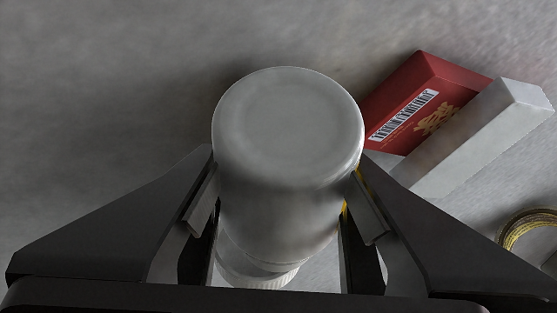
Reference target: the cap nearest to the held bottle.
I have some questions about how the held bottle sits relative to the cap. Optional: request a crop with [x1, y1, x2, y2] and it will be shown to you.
[160, 0, 460, 300]
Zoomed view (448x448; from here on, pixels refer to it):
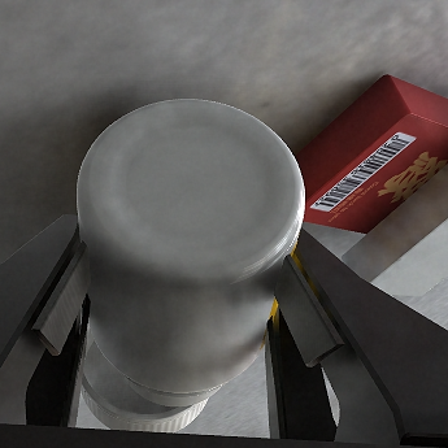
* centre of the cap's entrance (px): [147, 350]
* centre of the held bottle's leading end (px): [175, 352]
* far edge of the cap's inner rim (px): [152, 291]
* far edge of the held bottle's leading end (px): [178, 301]
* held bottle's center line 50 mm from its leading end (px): [188, 224]
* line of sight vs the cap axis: 24 degrees
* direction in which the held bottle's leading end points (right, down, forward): [-0.04, 0.54, 0.84]
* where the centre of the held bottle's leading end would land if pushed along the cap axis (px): [174, 364]
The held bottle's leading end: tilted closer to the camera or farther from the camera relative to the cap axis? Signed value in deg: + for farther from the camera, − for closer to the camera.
-1
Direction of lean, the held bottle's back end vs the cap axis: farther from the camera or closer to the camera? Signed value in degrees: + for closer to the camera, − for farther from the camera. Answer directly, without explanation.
-1
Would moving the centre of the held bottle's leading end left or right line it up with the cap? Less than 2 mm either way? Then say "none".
left
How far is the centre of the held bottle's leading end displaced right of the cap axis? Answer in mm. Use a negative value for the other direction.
6
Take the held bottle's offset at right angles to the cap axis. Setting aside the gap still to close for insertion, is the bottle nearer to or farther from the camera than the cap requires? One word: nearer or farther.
nearer
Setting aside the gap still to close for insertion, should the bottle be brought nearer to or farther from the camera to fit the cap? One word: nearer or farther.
farther
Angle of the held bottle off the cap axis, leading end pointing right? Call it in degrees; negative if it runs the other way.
0
